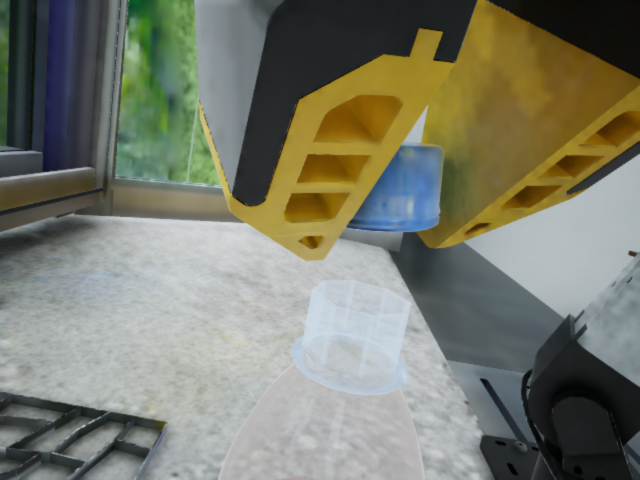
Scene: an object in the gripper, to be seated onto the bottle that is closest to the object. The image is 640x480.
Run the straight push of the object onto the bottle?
Not yet. Tilt the object's upper end 6° to the right and 3° away from the viewer, pivoting on its bottom. Move the object 1.1 mm to the right and 1.5 mm toward the viewer. Then push it straight on.

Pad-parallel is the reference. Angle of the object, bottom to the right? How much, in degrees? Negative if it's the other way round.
0

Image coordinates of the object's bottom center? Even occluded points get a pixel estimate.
[373, 217]

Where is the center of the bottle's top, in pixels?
[362, 296]

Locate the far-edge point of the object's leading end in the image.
[375, 206]

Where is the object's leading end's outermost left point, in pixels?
[311, 212]

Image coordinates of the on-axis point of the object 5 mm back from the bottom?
[375, 198]

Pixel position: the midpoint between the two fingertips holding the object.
[365, 236]

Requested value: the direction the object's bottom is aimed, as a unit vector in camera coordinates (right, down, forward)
[-0.05, 0.97, 0.25]

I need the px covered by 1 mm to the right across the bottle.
3.9

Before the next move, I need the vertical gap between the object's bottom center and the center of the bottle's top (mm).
20.8 mm

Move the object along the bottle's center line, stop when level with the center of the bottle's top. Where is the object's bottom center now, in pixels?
[358, 294]

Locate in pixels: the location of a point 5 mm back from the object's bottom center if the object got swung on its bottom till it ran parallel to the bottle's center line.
[377, 198]
